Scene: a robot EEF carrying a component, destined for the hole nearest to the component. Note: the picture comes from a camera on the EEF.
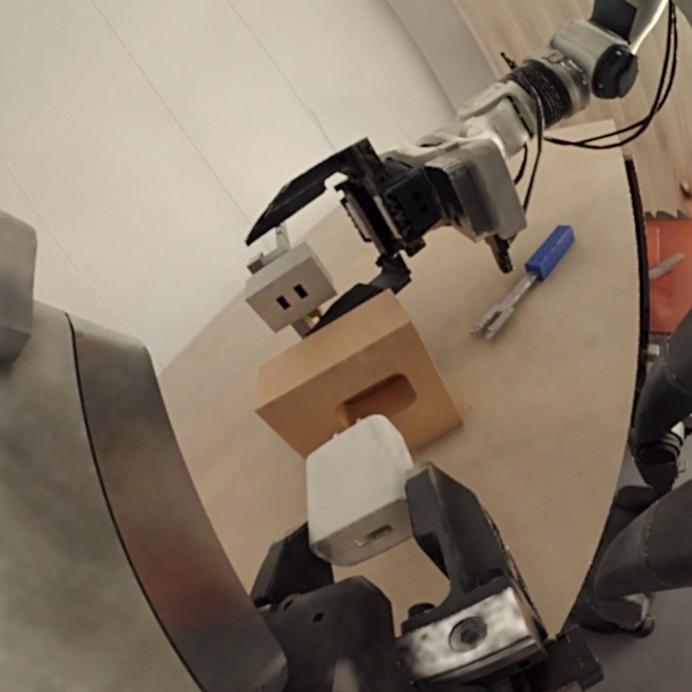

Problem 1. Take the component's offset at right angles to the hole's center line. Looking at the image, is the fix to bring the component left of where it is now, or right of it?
The fix is to bring it right.
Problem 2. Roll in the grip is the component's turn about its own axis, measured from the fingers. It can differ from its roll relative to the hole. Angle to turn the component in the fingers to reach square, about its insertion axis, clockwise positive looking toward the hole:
+4°
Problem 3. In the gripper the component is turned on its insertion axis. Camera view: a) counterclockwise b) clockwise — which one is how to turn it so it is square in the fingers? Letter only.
b
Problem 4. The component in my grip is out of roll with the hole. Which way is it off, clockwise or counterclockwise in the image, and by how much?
Counterclockwise, by 5°.
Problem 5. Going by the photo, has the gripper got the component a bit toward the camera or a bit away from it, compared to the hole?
A bit toward the camera, 10.4 mm.
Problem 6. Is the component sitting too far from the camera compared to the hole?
No
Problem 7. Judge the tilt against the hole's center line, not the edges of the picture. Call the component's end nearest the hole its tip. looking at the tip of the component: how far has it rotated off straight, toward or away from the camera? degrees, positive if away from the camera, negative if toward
+7°
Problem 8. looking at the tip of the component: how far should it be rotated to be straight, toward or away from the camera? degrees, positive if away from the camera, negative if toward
-7°
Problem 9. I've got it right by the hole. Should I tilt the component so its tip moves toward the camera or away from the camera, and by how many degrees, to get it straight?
Tip toward the camera, 7°
